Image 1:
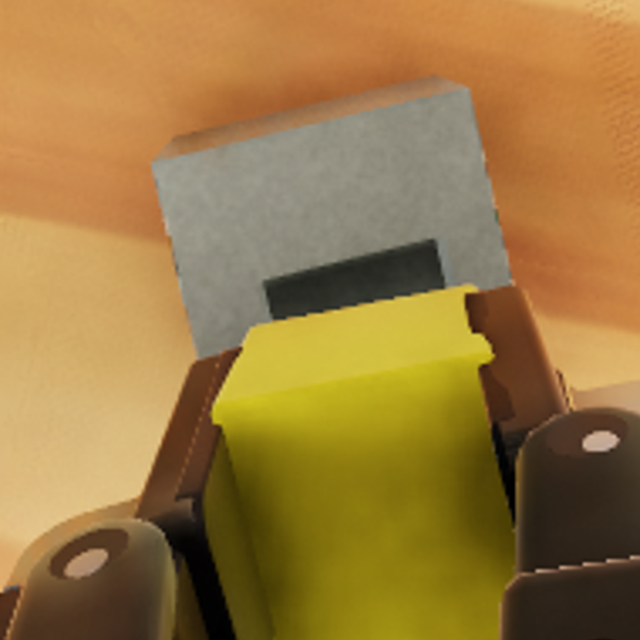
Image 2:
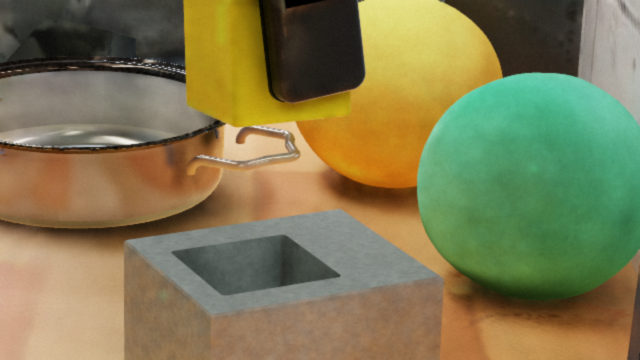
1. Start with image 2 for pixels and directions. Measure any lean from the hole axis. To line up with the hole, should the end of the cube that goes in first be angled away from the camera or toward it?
away
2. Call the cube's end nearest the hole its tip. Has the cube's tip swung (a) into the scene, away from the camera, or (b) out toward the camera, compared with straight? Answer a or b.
b
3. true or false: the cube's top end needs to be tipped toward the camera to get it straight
true
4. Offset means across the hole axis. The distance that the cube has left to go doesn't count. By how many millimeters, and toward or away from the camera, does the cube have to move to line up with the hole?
2.1 mm toward the camera.
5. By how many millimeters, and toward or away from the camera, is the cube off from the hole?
2.1 mm away from the camera.
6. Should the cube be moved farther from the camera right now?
No
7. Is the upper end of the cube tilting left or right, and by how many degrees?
Left, 2 degrees
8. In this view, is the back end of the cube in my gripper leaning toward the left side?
Yes
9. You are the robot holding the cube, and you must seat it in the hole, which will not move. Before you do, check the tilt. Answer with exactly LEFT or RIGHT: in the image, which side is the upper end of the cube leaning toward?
LEFT
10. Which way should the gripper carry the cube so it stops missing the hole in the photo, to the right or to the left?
It should carry it to the left.
